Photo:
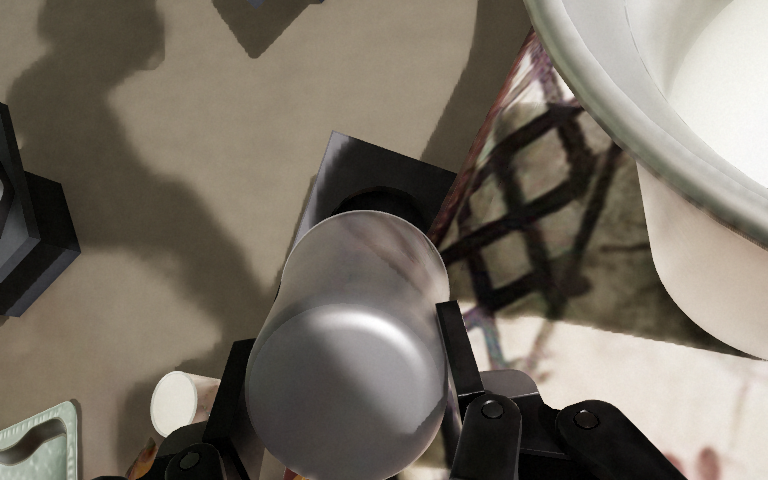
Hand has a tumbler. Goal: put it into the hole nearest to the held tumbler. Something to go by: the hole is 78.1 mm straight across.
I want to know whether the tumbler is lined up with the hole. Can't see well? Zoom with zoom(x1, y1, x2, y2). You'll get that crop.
zoom(220, 60, 620, 460)
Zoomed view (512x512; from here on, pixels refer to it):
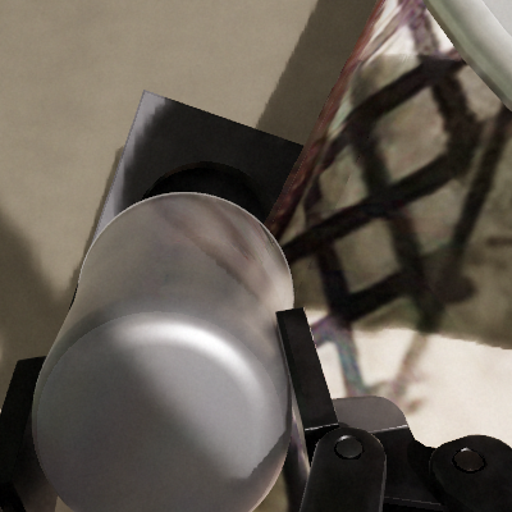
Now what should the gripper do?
Swing the tumbler's back end 5 degrees right and 8 degrees up in the image, pivoting on its leading end. Move the tumbler 16 mm right and 22 mm up in the image. Then guide it straight in.
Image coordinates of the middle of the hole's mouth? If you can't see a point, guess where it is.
(206, 235)
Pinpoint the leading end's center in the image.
(185, 299)
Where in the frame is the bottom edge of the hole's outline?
(206, 310)
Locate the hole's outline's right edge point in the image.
(279, 235)
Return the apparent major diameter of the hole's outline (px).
148
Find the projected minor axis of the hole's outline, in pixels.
147
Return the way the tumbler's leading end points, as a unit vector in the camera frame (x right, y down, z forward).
[0.01, -0.14, 0.99]
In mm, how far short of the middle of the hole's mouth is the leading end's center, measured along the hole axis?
Can't tell exactly when looking along the axis: roughly 98 to 133 mm. A side view would help.
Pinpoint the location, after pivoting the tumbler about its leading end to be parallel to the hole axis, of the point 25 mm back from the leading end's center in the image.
(189, 307)
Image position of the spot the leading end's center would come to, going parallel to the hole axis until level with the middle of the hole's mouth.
(175, 278)
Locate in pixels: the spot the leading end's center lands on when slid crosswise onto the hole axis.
(230, 236)
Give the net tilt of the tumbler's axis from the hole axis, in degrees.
10
